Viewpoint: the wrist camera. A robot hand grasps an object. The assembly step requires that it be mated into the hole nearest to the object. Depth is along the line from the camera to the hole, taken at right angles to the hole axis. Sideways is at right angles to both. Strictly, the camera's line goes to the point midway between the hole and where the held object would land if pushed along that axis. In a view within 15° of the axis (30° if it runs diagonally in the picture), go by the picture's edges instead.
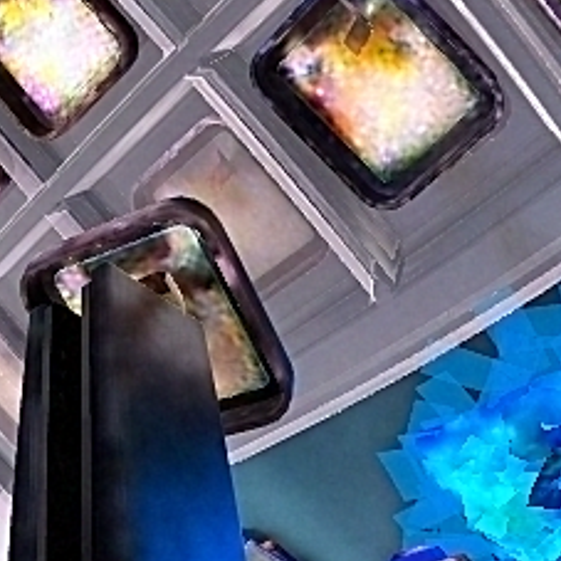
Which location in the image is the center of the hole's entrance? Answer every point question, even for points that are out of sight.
x=206, y=250
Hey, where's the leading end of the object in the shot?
x=165, y=322
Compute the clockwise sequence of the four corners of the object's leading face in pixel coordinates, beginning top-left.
x=24, y=254, x=203, y=180, x=306, y=387, x=135, y=432
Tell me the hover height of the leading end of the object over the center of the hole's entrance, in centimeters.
3.50 cm
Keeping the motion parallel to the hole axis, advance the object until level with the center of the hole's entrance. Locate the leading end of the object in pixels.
x=226, y=248
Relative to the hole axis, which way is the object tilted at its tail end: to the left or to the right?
Right
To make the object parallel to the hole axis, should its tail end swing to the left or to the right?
Left
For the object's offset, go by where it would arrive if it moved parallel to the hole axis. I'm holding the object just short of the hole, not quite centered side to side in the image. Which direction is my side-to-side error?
Rightward.
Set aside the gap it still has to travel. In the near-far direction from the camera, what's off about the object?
It's too near the camera.
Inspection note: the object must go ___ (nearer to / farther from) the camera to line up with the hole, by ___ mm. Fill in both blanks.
Farther from, 3.9 mm
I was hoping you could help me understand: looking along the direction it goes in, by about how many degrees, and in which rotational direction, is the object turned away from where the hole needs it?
18° clockwise
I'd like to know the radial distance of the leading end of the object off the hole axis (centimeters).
0.50 cm
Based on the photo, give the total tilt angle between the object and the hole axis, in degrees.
10 degrees
